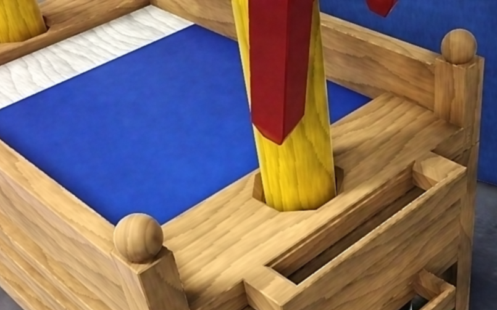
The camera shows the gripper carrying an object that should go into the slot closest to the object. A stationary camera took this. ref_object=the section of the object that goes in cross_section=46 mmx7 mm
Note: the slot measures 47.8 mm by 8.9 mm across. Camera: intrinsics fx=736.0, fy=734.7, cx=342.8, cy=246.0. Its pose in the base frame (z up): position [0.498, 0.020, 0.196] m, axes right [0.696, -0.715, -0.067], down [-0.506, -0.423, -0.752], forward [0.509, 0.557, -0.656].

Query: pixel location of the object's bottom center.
[332, 68]

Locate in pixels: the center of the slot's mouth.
[360, 217]

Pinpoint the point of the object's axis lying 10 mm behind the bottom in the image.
[337, 30]

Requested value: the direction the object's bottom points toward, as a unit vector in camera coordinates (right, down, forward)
[-0.10, 0.48, 0.87]

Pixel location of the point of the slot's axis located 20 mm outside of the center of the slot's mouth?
[355, 143]

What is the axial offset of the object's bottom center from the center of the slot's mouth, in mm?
38.5

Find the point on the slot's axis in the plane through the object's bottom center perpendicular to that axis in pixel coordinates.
[350, 63]

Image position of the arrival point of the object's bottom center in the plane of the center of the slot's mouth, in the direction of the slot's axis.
[345, 221]

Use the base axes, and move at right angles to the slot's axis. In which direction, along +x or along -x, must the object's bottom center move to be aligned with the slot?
+x

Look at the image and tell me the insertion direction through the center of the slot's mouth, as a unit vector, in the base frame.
[0.00, 0.00, -1.00]

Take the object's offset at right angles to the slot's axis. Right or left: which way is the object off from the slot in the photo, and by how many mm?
Left, 3.6 mm

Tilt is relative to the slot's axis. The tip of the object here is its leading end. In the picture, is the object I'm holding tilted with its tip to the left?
Yes

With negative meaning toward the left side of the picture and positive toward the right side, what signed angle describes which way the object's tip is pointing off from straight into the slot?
-8°

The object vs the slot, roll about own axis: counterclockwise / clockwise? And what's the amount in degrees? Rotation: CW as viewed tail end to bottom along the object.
14° counterclockwise

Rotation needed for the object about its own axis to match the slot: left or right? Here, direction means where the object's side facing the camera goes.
left

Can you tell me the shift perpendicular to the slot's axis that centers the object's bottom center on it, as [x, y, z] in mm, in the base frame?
[3.3, -1.7, 0.0]

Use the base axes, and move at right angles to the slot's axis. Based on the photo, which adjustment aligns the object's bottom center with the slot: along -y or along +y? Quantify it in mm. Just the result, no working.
1.7 mm -y

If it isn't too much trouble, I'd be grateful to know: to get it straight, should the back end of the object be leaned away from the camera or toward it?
Away
